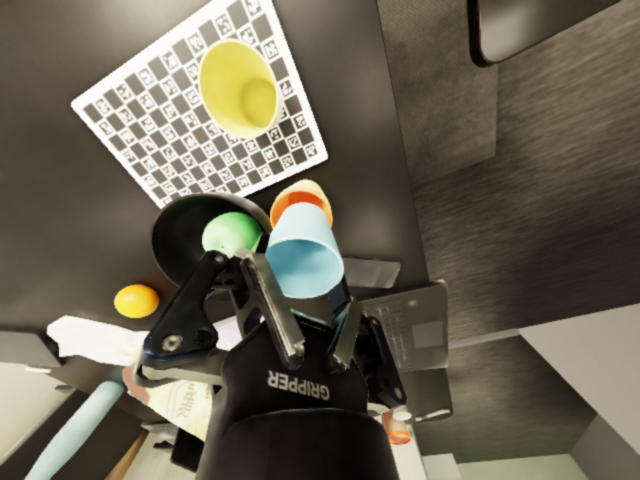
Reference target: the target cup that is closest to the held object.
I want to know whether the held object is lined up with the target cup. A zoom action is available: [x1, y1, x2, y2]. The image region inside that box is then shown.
[230, 160, 390, 320]
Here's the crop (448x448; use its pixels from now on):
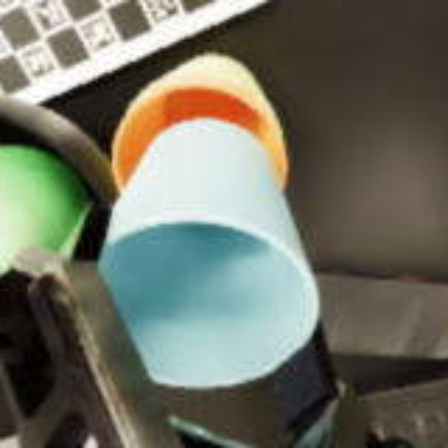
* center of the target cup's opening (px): [199, 169]
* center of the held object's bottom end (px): [208, 177]
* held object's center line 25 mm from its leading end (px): [205, 211]
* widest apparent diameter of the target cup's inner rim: 165 px
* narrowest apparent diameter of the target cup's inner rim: 149 px
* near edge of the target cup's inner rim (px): [216, 89]
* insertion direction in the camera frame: [0.01, -0.49, 0.87]
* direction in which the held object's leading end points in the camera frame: [-0.02, -0.61, 0.79]
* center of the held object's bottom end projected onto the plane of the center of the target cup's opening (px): [209, 172]
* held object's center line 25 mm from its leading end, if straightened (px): [203, 203]
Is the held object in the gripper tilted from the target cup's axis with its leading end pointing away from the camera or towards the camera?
towards
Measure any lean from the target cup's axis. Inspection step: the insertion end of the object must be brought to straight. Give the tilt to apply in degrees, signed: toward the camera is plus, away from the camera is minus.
-7°
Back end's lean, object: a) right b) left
a
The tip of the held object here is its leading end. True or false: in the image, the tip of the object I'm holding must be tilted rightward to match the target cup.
True
